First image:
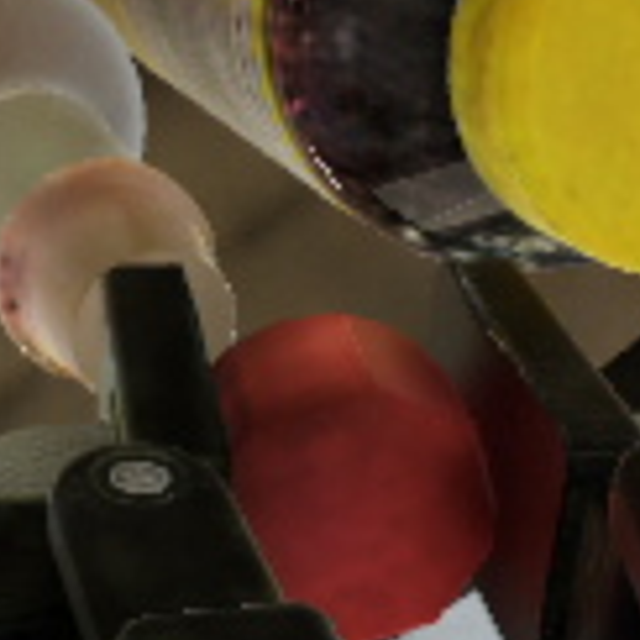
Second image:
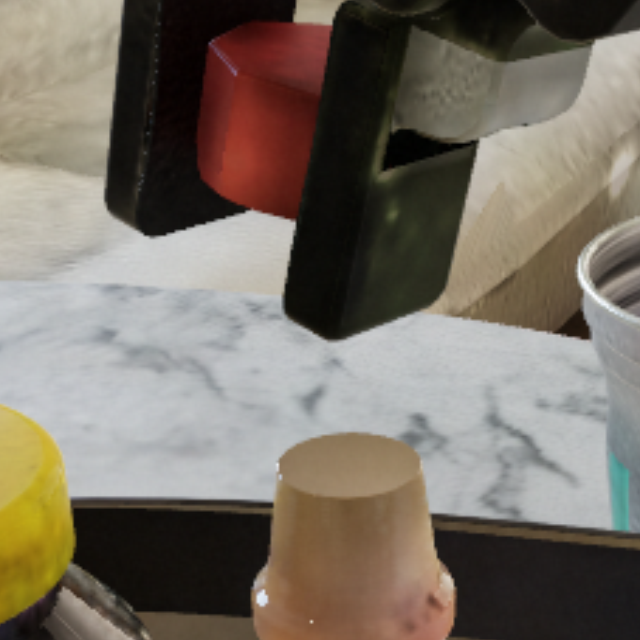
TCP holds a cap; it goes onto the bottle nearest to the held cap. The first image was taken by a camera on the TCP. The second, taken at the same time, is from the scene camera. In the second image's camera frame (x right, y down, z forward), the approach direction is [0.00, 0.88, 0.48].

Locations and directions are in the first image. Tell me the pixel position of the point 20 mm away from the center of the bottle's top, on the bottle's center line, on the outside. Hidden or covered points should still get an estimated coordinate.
(215, 401)
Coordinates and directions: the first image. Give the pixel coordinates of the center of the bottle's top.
(154, 330)
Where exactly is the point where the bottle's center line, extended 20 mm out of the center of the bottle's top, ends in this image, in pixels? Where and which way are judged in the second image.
(344, 315)
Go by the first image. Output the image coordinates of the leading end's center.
(313, 441)
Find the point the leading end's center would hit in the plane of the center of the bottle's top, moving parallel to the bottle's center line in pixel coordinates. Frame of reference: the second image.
(315, 465)
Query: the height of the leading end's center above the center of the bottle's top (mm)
37.1 mm
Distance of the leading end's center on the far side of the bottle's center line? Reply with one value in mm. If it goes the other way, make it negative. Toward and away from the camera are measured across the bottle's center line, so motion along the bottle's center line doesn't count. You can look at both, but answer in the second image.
-0.1
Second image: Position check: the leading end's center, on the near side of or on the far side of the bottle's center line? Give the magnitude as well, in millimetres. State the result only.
Near side, 0.1 mm
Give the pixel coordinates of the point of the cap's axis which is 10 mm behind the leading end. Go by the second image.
(316, 97)
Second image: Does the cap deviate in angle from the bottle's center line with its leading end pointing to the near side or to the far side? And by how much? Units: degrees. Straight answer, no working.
Far side, 4°
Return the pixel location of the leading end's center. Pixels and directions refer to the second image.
(303, 179)
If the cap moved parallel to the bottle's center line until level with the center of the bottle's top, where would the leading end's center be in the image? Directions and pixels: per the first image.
(183, 302)
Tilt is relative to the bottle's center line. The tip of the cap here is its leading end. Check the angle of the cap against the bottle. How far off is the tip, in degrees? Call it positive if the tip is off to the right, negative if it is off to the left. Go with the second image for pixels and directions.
-11°
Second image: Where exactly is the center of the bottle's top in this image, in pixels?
(349, 463)
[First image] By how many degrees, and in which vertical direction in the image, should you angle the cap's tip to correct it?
5° down
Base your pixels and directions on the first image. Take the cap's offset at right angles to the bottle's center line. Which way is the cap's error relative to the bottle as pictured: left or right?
Right
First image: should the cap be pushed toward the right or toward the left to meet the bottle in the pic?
toward the left
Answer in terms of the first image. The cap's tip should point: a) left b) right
a
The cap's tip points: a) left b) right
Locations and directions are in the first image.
b
